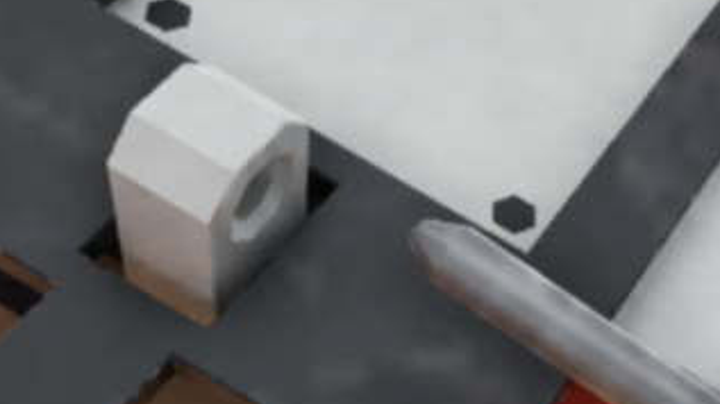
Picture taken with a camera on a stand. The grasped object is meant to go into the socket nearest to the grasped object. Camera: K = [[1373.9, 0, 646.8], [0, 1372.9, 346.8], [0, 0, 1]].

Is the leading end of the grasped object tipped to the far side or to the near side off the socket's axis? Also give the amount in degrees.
Near side, 4°
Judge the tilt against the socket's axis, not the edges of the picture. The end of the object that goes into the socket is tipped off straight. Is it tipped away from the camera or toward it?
toward
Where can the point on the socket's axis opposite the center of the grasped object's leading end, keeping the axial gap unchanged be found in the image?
(404, 281)
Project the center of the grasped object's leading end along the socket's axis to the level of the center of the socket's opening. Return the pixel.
(266, 141)
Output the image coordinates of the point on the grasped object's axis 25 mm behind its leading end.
(633, 379)
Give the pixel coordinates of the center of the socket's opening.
(262, 196)
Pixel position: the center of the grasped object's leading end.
(415, 229)
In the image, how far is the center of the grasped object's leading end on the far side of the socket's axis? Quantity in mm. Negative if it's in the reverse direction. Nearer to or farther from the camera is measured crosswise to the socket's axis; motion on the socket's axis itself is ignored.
-7
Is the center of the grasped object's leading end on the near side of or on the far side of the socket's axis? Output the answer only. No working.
Near side
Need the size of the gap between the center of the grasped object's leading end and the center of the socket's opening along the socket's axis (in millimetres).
17 mm
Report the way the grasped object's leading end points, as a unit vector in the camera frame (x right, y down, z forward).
[-0.83, -0.56, 0.00]
